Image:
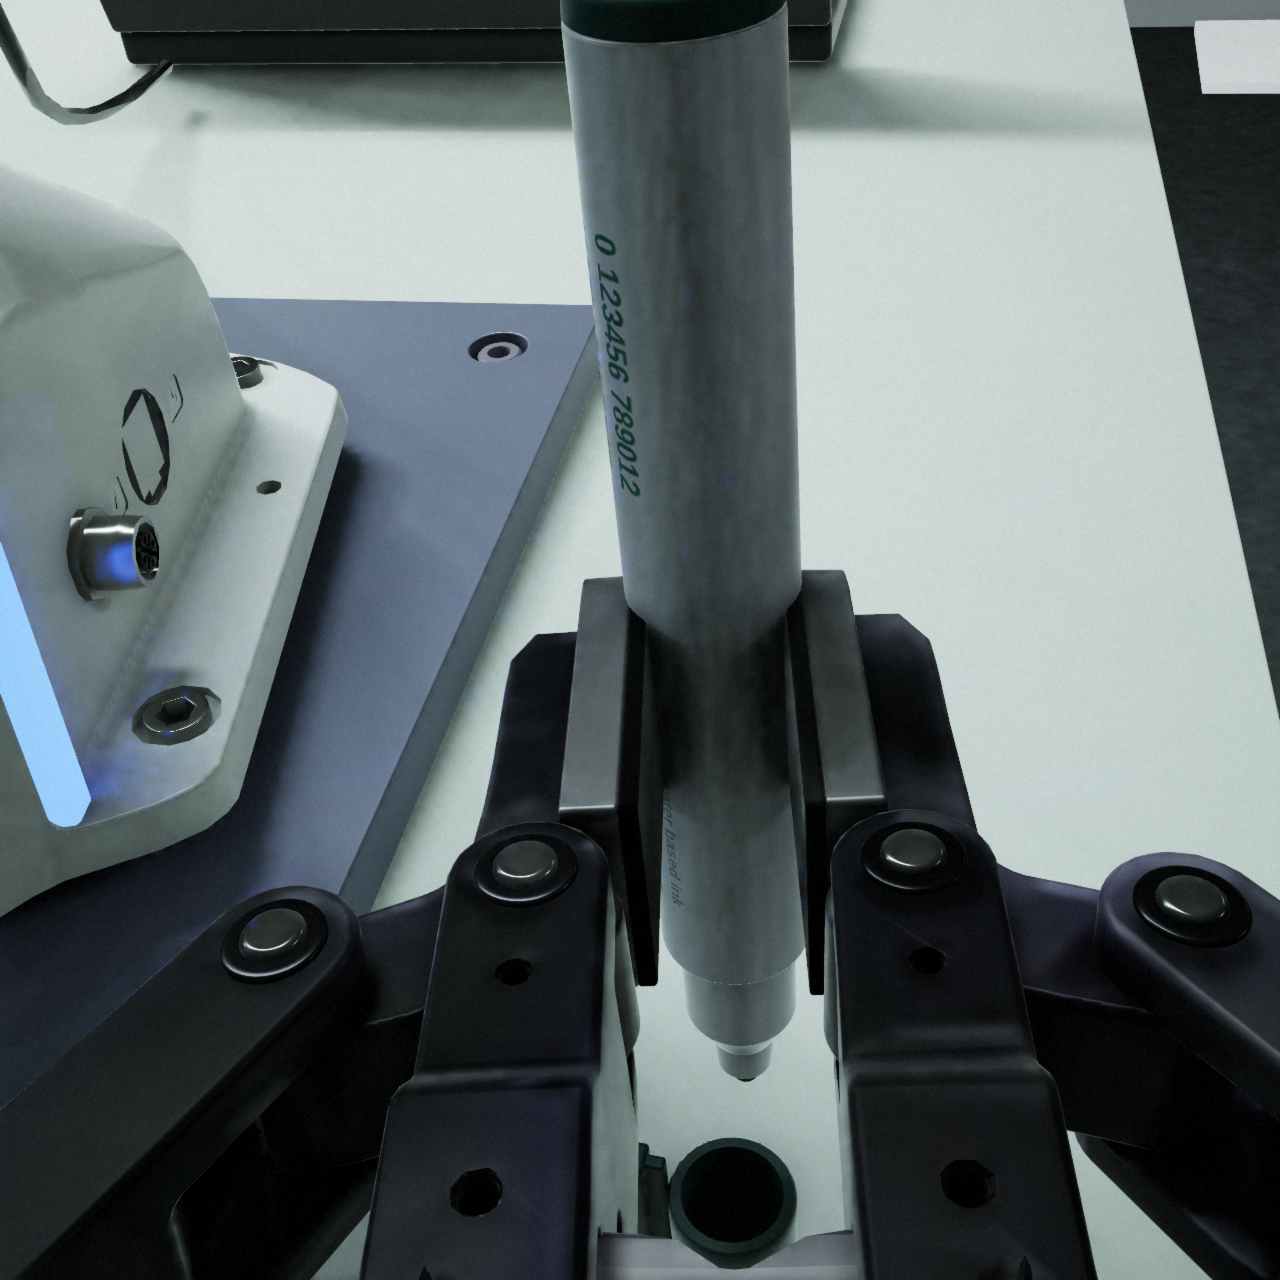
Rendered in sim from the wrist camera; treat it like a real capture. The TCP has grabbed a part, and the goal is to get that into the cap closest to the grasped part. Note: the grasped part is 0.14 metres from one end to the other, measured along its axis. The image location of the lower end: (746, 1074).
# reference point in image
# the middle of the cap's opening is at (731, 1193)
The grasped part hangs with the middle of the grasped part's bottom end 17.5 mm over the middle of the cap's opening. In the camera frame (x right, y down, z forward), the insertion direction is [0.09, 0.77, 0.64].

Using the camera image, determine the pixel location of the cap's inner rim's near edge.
(735, 1243)

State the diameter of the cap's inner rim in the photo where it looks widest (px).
103

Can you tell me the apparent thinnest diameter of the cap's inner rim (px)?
95

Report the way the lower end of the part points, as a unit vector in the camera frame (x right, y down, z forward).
[0.08, 0.78, 0.63]

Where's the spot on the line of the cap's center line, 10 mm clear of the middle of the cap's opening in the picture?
(728, 1153)

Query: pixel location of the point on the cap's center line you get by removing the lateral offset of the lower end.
(725, 1121)

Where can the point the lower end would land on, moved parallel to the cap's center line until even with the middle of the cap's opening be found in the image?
(751, 1147)

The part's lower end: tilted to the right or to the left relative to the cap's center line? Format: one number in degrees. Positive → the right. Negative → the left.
0

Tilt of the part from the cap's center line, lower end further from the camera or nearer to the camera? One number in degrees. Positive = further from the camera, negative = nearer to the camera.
-1

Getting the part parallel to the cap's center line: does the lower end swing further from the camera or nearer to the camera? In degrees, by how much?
1 degree further

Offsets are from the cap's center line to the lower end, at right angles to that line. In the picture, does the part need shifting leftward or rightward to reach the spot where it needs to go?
It needs shifting leftward.

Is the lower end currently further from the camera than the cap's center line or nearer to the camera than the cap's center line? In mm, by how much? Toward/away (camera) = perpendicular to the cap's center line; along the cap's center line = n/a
6.6 mm further

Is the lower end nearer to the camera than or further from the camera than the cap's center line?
further
